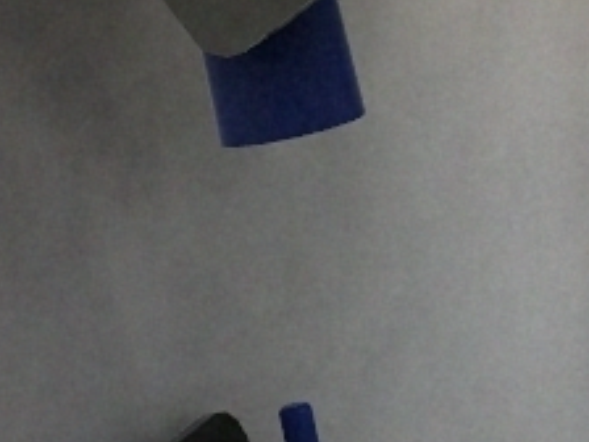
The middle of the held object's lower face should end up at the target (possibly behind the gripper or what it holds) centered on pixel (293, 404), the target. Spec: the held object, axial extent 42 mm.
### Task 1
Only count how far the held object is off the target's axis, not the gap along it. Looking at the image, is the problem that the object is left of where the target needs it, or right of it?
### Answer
It's right of it.
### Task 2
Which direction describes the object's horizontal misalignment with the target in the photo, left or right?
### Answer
Right
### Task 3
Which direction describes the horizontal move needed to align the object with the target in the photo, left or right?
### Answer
Left
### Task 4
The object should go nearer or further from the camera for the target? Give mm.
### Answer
Further, 3 mm.
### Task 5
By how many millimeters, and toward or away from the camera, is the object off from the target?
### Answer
3 mm toward the camera.
